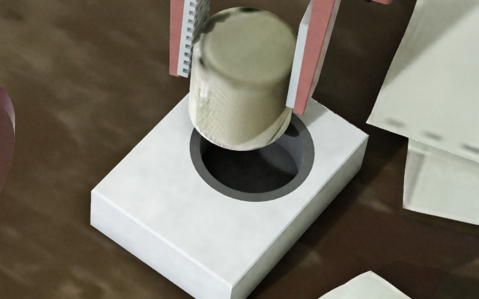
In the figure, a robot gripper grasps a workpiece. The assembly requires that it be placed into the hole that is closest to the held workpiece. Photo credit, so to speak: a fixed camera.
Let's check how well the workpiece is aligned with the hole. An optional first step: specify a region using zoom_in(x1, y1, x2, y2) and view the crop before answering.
zoom_in(110, 20, 340, 250)
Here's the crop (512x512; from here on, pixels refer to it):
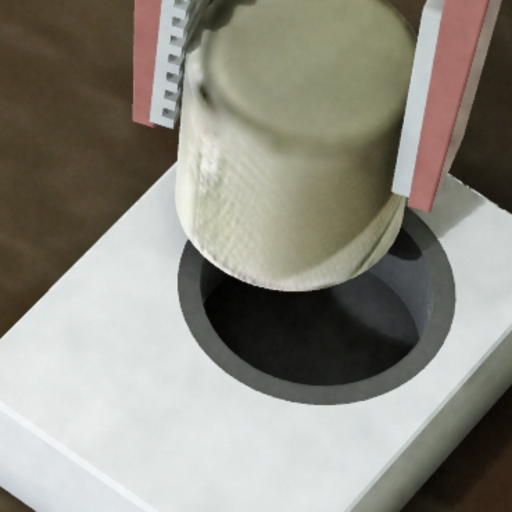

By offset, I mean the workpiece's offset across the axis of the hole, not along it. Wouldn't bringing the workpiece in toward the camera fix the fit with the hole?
Yes

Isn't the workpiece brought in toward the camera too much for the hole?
No

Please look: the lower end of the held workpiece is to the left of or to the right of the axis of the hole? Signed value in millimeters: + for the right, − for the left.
-7

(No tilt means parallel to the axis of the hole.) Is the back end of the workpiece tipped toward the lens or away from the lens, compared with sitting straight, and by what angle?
Away from the lens, 3°

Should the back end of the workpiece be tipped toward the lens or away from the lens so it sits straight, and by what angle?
Toward the lens, 3°

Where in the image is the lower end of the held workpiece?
(289, 204)

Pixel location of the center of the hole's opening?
(317, 287)

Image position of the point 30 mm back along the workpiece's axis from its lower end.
(302, 87)

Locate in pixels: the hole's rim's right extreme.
(432, 305)

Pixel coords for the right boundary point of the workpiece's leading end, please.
(402, 220)

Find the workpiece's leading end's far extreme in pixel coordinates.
(302, 117)

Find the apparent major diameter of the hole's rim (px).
235 px

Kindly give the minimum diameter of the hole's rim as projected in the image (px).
192 px

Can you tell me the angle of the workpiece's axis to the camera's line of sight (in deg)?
38°

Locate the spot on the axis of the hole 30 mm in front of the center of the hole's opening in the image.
(333, 181)

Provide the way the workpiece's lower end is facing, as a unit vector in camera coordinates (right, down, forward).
[-0.07, 0.60, 0.80]

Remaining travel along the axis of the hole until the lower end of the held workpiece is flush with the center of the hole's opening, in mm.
6 mm

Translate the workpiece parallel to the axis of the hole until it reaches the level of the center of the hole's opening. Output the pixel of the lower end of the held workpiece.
(286, 223)

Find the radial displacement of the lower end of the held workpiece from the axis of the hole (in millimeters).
14 mm
